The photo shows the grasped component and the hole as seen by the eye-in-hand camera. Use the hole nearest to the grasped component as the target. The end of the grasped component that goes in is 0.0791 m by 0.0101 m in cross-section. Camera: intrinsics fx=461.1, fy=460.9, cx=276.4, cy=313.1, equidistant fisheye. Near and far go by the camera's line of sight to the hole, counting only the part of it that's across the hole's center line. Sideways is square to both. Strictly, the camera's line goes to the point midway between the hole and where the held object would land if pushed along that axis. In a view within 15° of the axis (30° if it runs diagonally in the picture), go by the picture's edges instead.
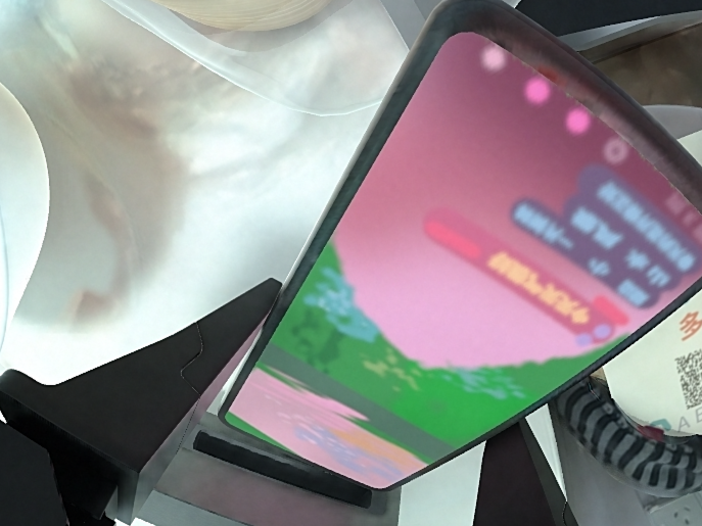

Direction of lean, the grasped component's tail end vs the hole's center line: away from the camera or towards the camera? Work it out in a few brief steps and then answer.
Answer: Leading end at (303, 451)
50 mm back along its center line: (360, 402)
If it were straight, that would be at (352, 380)
The difference has a component of 12.2 px towards the camera
At about 2.22 px/mm, that's 12.2 / 2.22 = 5.5 mm
Its tail end leans asin(5.5 / 50) = 6° that way, so its leading end points away from the camera
=> towards

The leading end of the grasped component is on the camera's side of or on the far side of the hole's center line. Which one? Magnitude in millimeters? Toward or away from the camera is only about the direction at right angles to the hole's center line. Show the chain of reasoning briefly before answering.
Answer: Leading end at (303, 451), hole at (285, 470)
Gap along the axis ≈ 10.7 mm
Pushed straight in, it lands at (295, 462)
Its miss has a component of 12.2 px away from the camera
Scale that way ≈ 1.99 px/mm
Offset = 12.2 / 1.99 = 6.1 mm
=> far side, 6.1 mm

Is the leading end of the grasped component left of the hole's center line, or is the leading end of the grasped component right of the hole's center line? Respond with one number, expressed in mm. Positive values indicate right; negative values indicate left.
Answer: +1.6

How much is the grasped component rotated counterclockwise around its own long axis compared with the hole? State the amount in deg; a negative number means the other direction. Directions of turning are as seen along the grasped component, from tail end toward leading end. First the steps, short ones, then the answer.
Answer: Across its leading end, its midline runs from (225, 414) to (377, 483)
Matched to the hole, that would run from (223, 418) to (378, 479)
So it's rolled about 3° clockwise
=> -3

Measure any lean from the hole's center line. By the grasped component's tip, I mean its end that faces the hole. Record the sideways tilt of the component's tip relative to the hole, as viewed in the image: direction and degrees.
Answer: Left, 7°

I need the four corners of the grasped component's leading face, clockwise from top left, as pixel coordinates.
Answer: (229, 405), (379, 473), (375, 493), (220, 424)

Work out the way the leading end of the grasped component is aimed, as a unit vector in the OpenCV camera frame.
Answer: [-0.32, 0.56, 0.77]

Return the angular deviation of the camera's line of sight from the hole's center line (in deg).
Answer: 31 degrees

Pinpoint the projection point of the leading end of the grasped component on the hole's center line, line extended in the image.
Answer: (293, 459)
